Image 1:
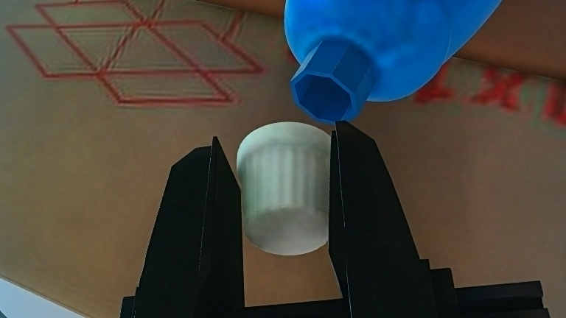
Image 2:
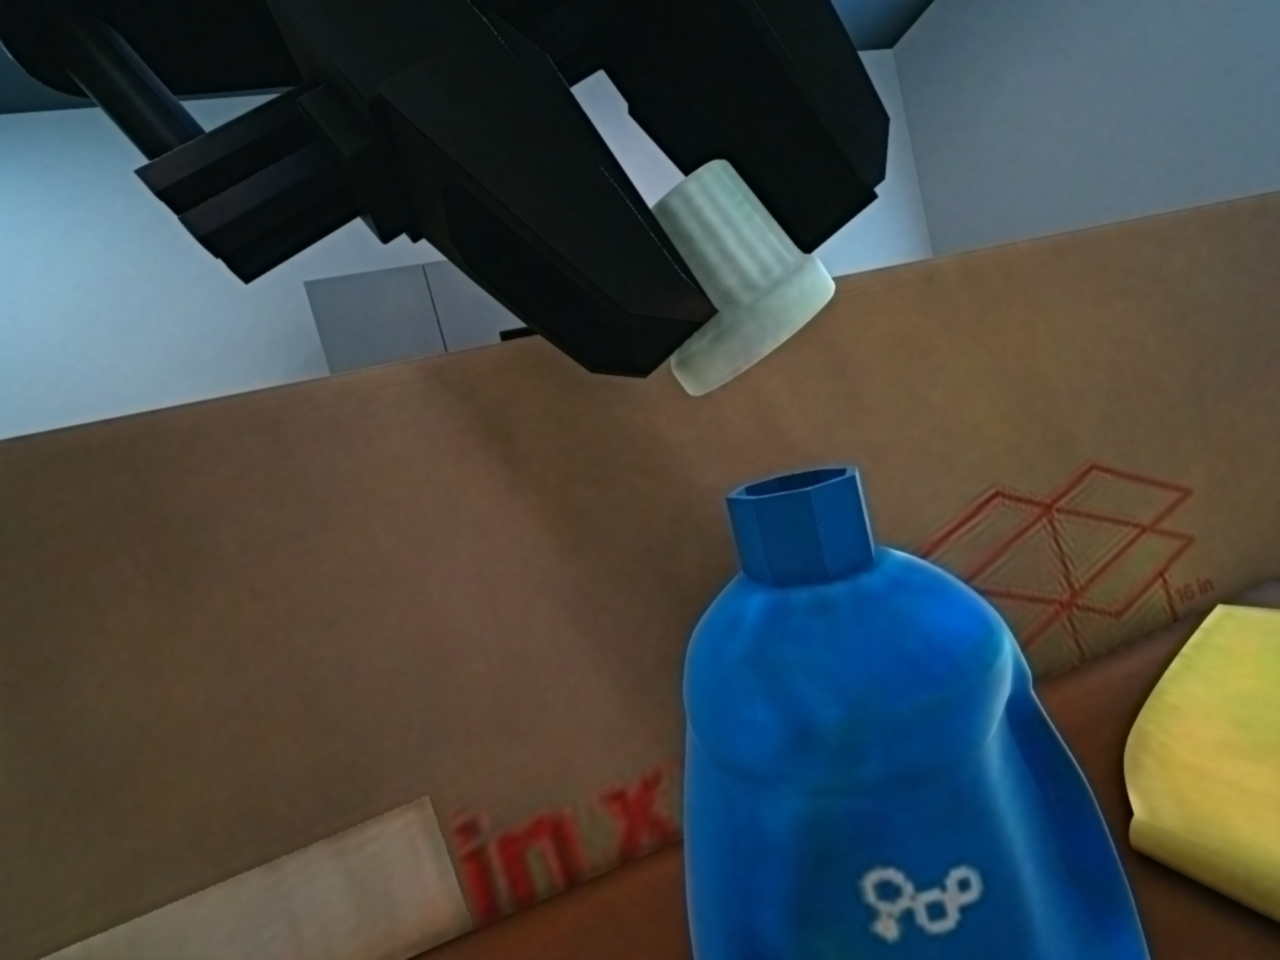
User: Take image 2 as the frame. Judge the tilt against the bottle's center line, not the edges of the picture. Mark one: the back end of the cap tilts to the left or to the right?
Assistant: left

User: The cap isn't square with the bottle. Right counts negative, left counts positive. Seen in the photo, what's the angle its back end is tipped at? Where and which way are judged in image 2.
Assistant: 22°

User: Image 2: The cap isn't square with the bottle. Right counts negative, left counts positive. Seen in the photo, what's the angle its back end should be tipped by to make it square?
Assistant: -22°

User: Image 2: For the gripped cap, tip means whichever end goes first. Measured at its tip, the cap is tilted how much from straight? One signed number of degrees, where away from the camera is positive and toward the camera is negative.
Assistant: +15°

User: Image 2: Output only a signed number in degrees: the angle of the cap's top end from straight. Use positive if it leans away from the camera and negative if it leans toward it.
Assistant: -15

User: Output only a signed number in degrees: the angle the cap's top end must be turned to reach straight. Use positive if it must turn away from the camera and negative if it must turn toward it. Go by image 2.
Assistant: 15
